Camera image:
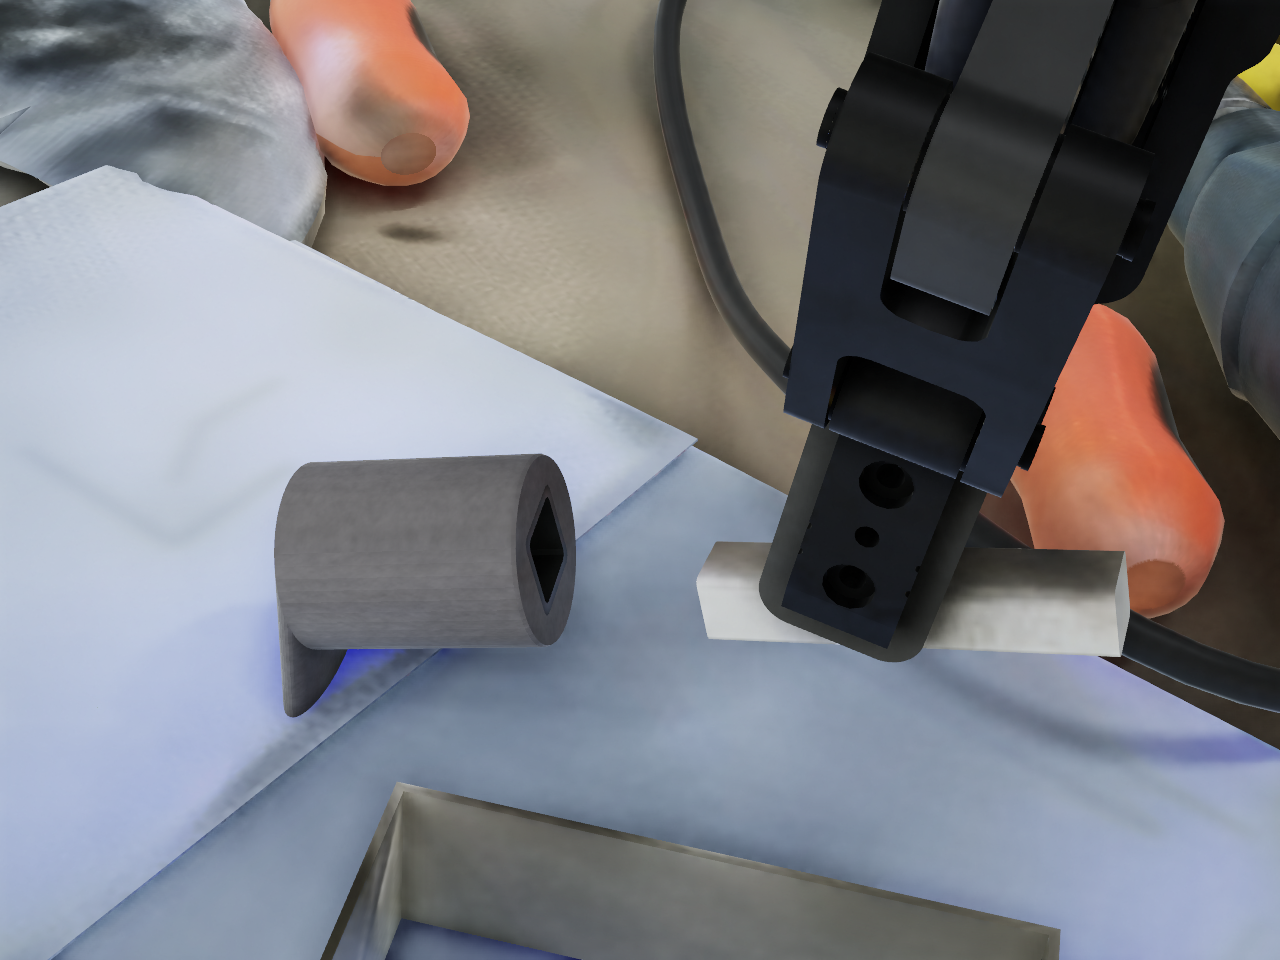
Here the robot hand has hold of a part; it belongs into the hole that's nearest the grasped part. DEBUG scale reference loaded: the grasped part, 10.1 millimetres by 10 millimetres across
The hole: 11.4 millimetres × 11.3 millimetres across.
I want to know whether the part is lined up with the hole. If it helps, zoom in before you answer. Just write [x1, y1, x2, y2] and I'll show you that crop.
[390, 420, 800, 830]
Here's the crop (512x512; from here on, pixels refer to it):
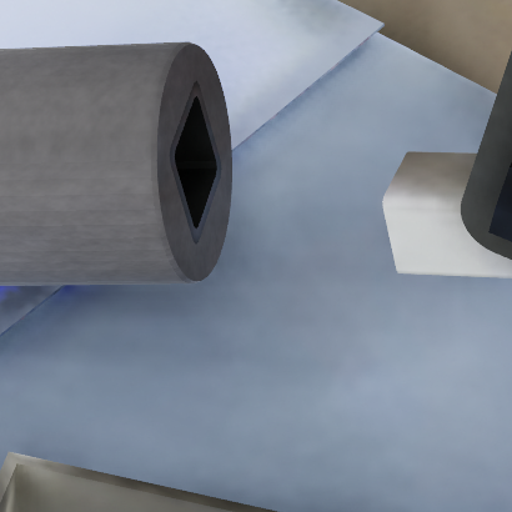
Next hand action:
Swing the part's back end 2.7 deg toward the top of the picture and 6.2 deg to the far side, pivoting on its leading end. Twist it 6.2 deg counterclockwise, as seen from its back end. Shift the part 6 mm toward the top of the picture and 5 mm to the far side. Then guide it straight in.
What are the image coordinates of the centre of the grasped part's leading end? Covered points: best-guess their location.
(403, 212)
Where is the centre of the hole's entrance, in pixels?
(196, 162)
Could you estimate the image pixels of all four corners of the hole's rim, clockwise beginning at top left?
(196, 91), (218, 168), (195, 233), (173, 156)
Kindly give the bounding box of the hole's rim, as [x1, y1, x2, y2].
[173, 91, 218, 233]
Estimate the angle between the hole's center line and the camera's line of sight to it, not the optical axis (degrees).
71.5
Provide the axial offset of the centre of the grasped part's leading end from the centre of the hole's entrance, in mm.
25
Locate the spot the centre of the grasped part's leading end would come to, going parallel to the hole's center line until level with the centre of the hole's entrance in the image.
(182, 216)
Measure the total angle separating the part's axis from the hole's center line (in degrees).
6.8
